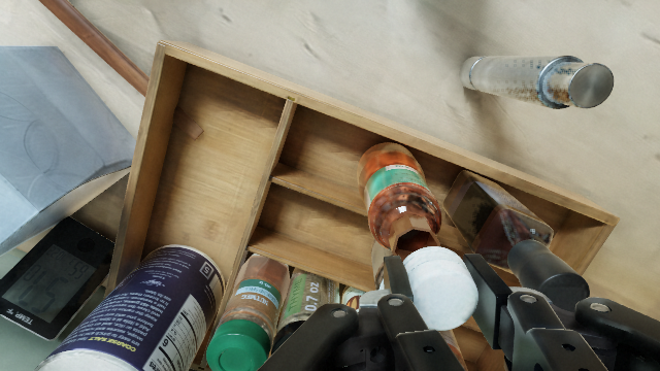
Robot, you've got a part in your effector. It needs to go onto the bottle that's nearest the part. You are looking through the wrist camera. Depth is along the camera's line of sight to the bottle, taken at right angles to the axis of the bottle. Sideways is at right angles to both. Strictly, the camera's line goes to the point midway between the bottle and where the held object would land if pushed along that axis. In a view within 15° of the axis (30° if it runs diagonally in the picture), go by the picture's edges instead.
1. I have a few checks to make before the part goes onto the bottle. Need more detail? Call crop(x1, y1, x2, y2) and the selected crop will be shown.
crop(330, 180, 480, 330)
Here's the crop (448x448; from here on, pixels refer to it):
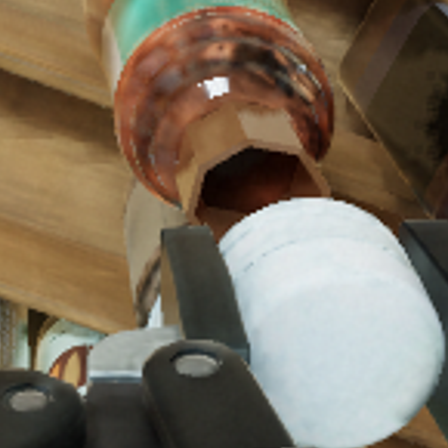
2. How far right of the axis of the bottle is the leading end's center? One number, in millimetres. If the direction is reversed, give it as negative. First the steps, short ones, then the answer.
Leading end at (304, 287), bottle at (257, 203)
Gap along the axis ≈ 27.2 mm
Pushed straight on, it lands at (268, 200)
Its miss has a component of 11.7 px right
Scale that way ≈ 6.02 px/mm
Offset = 11.7 / 6.02 = 1.9 mm
=> 1.9
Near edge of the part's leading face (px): (270, 202)
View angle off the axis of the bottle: 30°
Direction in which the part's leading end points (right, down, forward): [0.03, -0.30, 0.95]
